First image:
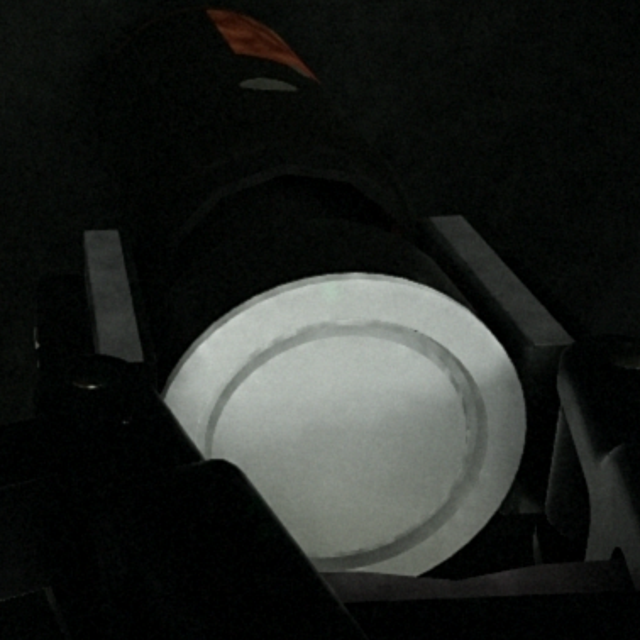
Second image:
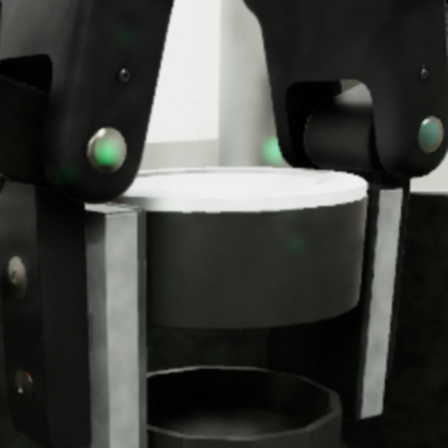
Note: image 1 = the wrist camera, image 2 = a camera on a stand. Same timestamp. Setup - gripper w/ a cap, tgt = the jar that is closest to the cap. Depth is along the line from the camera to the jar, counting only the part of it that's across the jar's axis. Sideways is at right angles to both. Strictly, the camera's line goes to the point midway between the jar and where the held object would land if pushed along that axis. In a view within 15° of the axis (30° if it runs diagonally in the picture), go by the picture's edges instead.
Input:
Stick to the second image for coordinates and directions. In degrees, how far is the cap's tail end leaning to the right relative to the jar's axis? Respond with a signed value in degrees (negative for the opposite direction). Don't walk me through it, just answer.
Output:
0.1

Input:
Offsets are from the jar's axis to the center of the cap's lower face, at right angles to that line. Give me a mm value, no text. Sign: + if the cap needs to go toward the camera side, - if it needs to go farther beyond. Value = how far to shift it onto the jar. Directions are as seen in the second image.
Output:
4.1

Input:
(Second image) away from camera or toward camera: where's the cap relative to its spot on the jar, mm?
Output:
away from camera, 4.1 mm

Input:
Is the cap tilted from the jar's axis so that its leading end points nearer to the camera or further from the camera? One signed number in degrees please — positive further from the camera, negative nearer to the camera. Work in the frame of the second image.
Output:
0.3
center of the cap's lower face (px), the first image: (303, 372)
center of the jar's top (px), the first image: (289, 288)
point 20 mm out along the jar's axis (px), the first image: (327, 363)
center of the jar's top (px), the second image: (222, 398)
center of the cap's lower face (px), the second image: (215, 296)
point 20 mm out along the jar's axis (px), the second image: (226, 266)
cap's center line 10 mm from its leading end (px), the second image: (217, 228)
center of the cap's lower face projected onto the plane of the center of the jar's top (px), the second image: (213, 390)
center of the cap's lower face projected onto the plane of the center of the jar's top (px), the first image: (277, 316)
